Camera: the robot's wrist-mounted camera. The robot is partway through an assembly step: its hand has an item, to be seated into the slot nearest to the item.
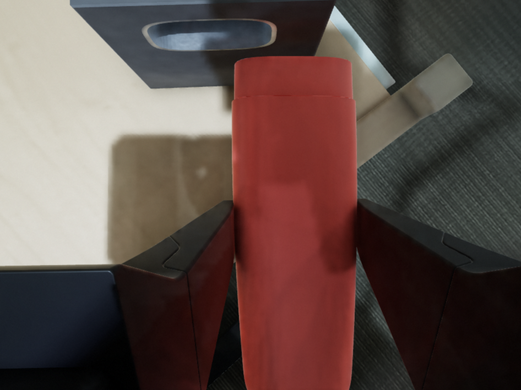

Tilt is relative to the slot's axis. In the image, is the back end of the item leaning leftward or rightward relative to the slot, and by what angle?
Leftward, 3°
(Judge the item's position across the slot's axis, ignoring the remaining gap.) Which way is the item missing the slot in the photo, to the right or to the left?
It's missing it to the right.
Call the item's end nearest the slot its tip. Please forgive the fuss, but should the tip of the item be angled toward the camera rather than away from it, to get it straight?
Yes
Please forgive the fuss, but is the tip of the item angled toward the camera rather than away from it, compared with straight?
No
